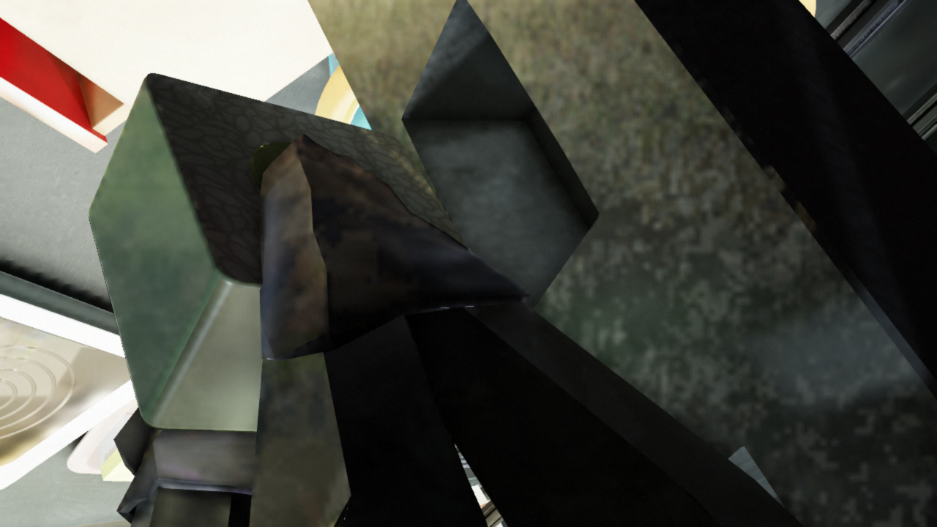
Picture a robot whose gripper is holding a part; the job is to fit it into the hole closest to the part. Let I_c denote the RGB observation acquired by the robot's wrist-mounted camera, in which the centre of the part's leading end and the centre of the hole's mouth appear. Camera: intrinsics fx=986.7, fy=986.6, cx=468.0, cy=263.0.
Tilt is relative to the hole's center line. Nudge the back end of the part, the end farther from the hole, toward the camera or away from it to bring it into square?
Away from it

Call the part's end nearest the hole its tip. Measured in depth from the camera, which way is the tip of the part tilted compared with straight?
Away from the camera
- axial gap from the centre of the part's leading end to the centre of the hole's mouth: 5.4 mm
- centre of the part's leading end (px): x=412, y=279

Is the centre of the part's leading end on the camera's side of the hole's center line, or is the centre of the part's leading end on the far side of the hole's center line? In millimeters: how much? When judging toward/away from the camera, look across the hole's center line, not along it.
11.1 mm to the far side

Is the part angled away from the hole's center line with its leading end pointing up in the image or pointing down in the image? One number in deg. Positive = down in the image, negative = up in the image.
11.7

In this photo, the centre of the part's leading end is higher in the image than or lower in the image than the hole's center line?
lower

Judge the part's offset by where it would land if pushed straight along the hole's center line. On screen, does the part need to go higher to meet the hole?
Yes
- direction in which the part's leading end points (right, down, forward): [0.77, 0.13, 0.63]
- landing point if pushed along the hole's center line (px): x=446, y=276
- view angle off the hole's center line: 55.4°

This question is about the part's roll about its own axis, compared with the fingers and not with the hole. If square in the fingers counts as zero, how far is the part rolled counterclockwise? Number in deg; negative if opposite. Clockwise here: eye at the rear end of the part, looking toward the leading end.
9.8

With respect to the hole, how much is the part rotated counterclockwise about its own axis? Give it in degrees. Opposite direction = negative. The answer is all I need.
9.5
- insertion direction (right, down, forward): [0.83, -0.07, 0.55]
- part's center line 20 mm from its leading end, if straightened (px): x=272, y=292
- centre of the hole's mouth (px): x=486, y=160
